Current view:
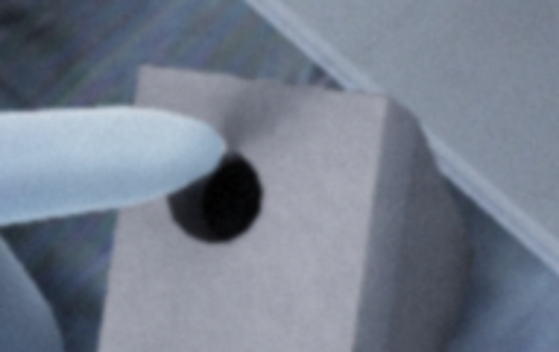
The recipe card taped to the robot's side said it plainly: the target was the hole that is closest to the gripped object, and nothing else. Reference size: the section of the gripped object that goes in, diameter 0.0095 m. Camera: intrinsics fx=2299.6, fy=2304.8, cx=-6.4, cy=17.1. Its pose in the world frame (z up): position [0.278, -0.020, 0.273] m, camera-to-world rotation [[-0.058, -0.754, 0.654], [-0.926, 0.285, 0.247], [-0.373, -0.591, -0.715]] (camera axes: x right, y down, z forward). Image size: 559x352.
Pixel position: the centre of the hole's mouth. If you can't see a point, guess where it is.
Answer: x=214, y=195

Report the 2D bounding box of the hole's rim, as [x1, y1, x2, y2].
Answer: [167, 147, 262, 243]

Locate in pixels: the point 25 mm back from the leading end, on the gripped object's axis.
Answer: x=136, y=154

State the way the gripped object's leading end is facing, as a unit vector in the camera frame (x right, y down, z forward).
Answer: [0.43, 0.02, 0.90]

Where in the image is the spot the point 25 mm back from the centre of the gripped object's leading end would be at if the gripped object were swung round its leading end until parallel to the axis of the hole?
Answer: x=172, y=129

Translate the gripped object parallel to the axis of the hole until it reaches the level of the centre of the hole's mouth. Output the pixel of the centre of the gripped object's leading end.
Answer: x=217, y=147

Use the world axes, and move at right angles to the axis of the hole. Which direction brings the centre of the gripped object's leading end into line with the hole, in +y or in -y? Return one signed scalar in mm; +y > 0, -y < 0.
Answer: +2

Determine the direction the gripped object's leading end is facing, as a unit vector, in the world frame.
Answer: [0.55, -0.17, -0.82]

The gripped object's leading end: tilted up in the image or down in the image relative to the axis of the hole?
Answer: Up

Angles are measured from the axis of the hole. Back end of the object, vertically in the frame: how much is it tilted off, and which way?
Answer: 6°, down

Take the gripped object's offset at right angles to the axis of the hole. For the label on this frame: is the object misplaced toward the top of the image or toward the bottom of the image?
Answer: Top

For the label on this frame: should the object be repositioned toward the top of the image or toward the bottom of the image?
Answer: Bottom

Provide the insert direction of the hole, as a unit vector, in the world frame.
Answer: [0.51, 0.01, -0.86]

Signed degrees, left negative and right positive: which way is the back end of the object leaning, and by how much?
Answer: -9°

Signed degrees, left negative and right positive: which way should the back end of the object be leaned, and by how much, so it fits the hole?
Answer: +9°

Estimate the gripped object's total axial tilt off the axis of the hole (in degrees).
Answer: 11
